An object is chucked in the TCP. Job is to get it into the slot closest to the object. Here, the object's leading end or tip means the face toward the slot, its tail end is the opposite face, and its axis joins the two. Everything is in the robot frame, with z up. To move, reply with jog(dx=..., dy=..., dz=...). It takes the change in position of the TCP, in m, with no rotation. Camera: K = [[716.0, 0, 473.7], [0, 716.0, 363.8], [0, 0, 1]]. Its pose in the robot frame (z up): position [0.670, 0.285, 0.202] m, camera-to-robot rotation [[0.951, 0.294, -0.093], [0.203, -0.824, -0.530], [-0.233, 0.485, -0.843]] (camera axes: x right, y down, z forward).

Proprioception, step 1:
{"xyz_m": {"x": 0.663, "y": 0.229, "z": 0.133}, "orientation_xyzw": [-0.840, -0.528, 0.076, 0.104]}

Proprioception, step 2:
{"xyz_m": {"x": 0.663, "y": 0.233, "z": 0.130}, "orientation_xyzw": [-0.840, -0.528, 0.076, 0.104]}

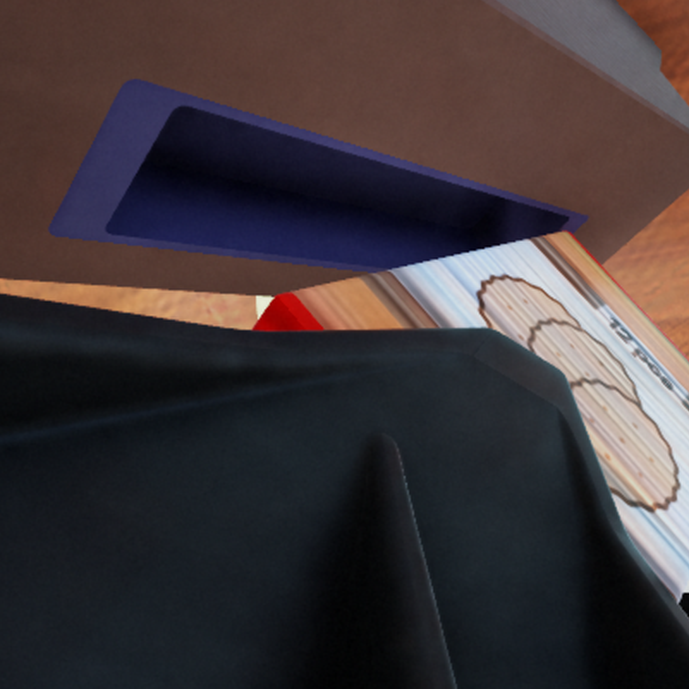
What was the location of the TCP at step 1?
{"x": 0.663, "y": 0.229, "z": 0.133}

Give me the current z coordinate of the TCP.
0.130 m

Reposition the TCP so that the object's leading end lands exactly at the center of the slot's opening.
jog(dx=-0.009, dy=0.005, dz=-0.007)
